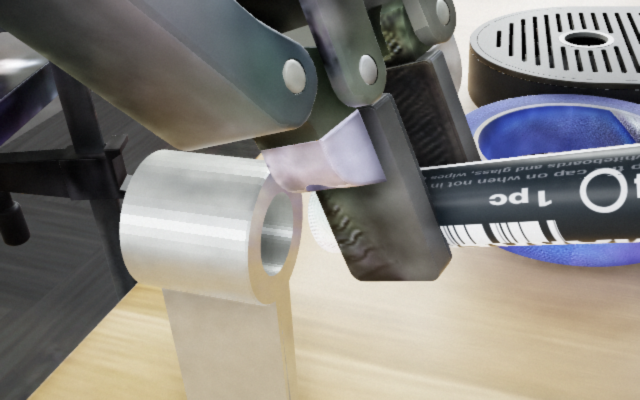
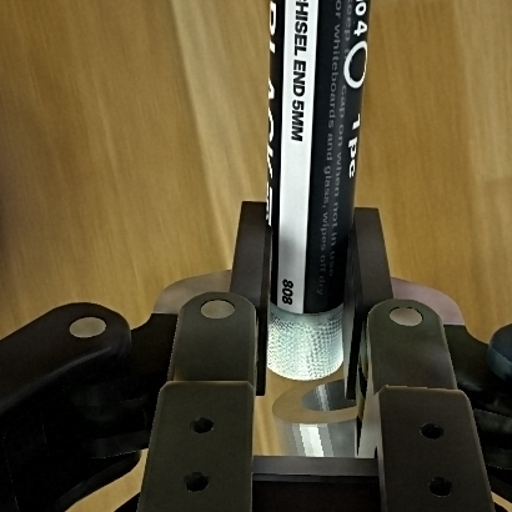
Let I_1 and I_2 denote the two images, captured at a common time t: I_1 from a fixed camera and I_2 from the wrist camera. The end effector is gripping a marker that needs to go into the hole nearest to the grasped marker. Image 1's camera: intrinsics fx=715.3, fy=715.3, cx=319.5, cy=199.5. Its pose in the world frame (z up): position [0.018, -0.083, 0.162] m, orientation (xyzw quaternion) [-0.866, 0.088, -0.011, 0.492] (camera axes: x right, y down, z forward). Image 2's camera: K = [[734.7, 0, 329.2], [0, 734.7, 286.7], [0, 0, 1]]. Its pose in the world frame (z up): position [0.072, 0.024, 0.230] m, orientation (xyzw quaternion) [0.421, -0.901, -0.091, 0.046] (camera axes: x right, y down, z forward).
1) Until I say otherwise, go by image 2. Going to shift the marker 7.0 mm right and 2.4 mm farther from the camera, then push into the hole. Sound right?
Not yet. Swing the marker's back end 13 degrees left and 22 degrees farther from the camera, pivoting on its leading end. Then make that move, and push it straight in.
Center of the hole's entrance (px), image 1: (277, 234)
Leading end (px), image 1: (332, 214)
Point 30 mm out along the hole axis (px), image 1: (402, 251)
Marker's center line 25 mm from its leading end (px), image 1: (422, 208)
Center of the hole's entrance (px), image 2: (342, 393)
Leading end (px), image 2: (302, 355)
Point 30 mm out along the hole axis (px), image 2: (316, 267)
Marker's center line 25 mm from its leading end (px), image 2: (307, 258)
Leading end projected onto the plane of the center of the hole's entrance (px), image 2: (313, 403)
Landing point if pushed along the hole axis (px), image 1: (287, 208)
